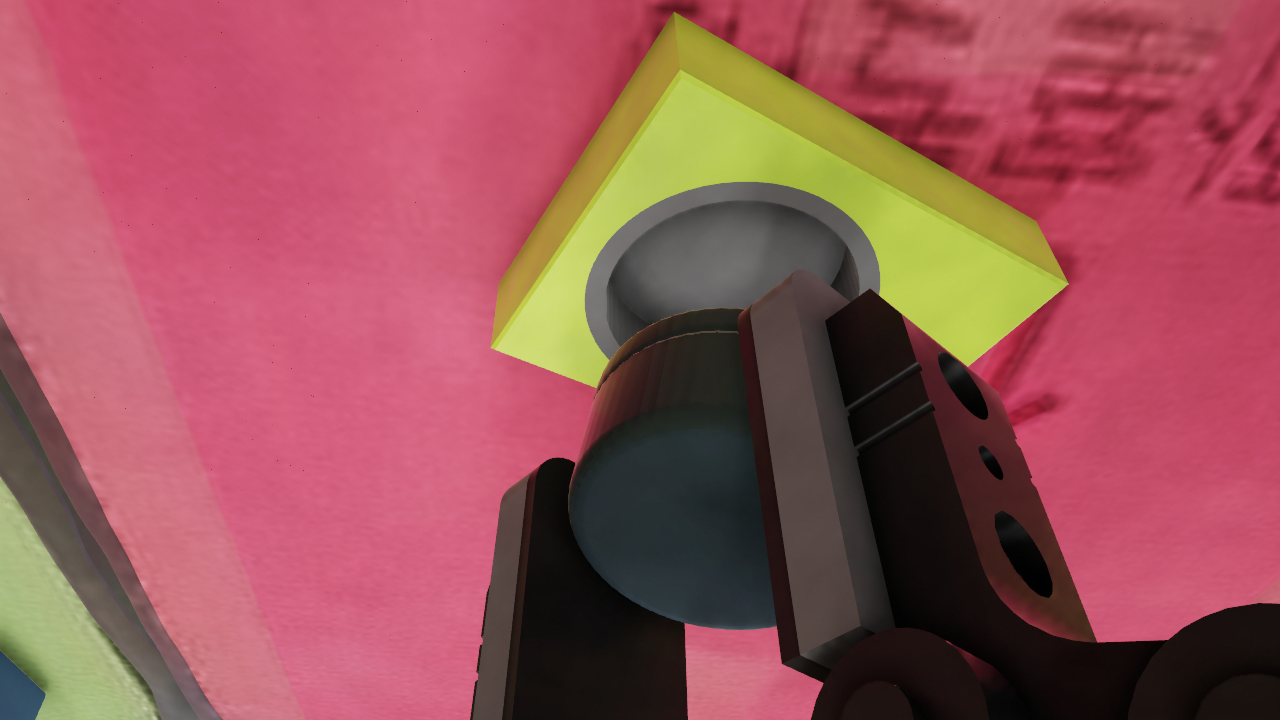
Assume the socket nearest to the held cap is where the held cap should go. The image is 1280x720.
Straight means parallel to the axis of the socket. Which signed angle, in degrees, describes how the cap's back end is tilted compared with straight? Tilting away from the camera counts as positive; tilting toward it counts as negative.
-12°
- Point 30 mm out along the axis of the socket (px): (755, 476)
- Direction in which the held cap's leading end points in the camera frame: [0.17, -0.58, 0.79]
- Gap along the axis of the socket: 28.1 mm
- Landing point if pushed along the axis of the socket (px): (713, 263)
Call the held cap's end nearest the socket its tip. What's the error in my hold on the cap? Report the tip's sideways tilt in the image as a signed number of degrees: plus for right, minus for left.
9°
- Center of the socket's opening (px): (731, 303)
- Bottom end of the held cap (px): (732, 423)
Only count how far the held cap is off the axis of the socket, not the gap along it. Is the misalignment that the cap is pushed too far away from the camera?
No
